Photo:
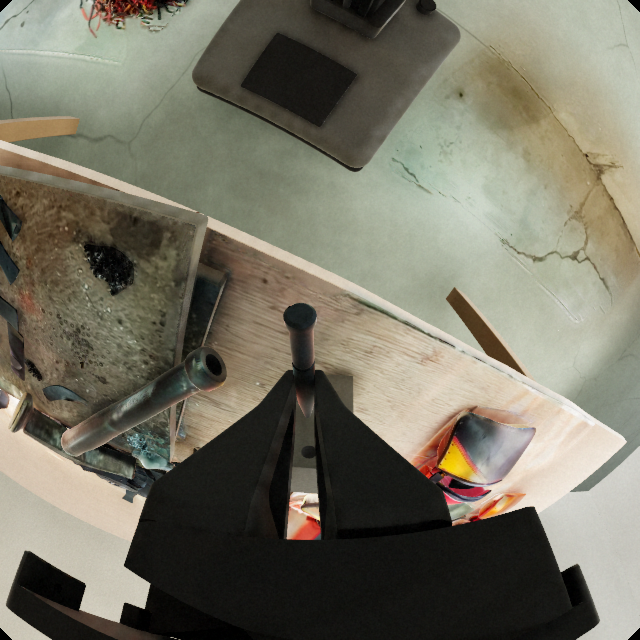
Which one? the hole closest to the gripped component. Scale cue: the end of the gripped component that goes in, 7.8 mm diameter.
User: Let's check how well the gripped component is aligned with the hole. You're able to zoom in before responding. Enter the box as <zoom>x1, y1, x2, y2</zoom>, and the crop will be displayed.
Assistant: <zoom>230, 360, 360, 490</zoom>
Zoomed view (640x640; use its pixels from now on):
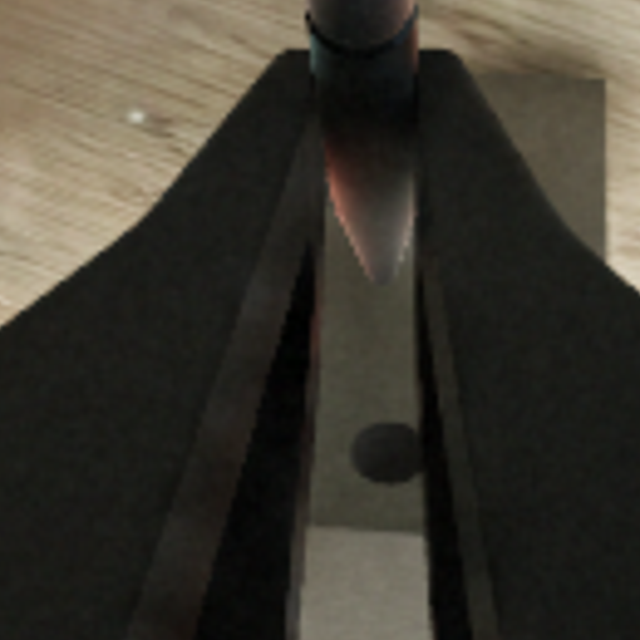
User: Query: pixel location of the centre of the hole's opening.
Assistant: (389, 452)
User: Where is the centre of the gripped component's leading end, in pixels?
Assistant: (381, 271)
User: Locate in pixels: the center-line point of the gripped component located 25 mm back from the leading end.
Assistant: (374, 169)
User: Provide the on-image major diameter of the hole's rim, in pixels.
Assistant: 79
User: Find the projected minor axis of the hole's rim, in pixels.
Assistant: 63
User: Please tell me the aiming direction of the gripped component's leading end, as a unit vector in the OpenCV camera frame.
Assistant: [-0.01, 0.61, 0.79]
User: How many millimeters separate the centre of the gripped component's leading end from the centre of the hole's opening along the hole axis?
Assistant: 33 mm
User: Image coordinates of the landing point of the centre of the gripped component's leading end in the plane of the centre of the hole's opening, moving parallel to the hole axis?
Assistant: (388, 453)
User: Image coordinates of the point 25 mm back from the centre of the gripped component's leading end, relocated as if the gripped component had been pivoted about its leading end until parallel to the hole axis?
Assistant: (375, 86)
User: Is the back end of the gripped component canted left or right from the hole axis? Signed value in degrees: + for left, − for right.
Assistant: 1
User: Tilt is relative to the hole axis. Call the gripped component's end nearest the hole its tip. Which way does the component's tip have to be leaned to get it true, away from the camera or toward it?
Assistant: Toward
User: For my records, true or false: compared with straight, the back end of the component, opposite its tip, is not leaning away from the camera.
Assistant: True
